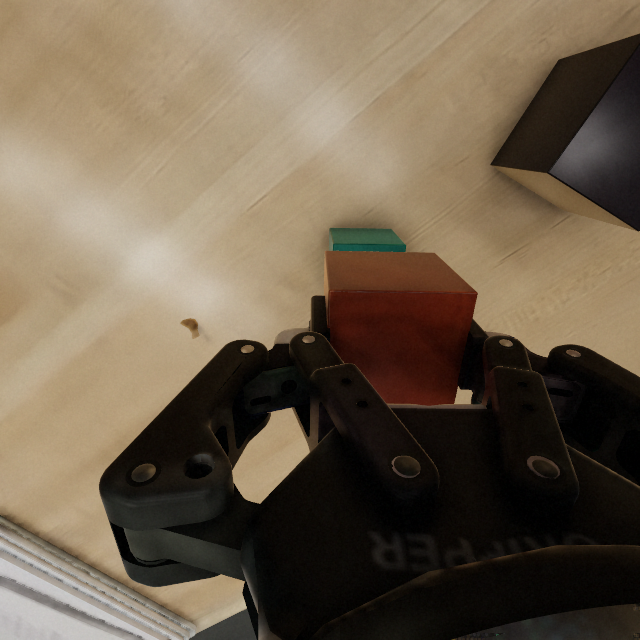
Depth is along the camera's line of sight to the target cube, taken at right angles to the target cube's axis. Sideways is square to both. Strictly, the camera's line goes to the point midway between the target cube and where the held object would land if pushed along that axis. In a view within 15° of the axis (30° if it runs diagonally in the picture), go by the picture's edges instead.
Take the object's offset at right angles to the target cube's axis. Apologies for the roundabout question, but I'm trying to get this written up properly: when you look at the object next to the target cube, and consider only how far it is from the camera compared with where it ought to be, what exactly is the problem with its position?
It's too close to the camera
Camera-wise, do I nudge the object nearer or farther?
farther
